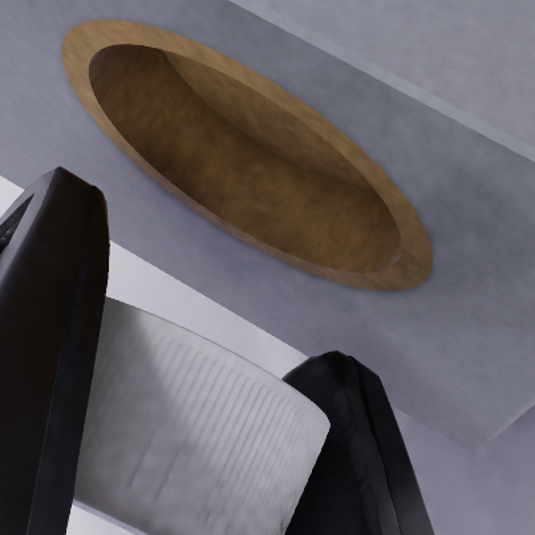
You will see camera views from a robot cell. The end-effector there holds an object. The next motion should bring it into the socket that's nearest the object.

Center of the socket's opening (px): (240, 167)
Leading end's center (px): (183, 359)
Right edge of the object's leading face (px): (326, 429)
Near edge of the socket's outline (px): (276, 103)
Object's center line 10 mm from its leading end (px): (136, 458)
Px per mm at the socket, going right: 10.9
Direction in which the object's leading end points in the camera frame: [0.41, -0.86, 0.32]
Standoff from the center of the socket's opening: 16 mm
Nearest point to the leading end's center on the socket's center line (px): (143, 313)
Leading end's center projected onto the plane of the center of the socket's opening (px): (271, 221)

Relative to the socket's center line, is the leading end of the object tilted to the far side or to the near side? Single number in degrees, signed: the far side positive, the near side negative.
-1

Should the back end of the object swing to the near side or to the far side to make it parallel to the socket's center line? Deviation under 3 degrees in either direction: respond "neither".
neither

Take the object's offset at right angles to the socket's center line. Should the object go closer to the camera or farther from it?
Closer

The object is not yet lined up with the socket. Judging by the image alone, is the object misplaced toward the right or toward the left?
Toward the right

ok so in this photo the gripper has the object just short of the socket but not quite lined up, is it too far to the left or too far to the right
too far to the right

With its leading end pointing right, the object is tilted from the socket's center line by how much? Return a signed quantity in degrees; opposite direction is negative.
-7

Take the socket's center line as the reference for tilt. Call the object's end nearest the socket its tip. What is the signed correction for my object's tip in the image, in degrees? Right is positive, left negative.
7°
